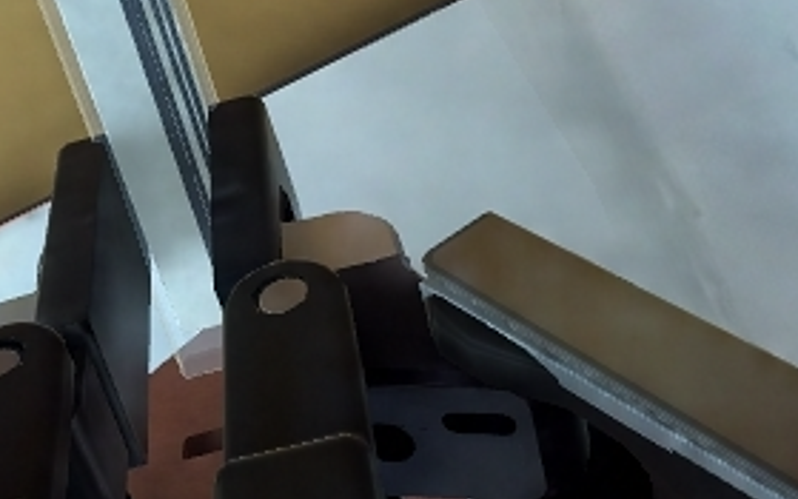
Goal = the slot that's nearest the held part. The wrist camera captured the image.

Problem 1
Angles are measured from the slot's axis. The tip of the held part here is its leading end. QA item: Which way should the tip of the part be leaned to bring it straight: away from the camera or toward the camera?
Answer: The tip should be leaned 16.1° toward the camera.
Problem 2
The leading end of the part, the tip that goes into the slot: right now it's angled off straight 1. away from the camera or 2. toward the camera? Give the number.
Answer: 1
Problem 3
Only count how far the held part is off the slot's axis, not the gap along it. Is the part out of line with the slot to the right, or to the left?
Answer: right
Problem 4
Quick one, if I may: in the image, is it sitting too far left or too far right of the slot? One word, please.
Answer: right
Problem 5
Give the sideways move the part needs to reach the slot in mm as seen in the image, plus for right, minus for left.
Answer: -2.1 mm
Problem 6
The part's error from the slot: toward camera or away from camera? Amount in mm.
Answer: Away from camera, 8.0 mm.
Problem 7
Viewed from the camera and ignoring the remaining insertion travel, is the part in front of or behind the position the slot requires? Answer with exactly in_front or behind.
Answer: behind
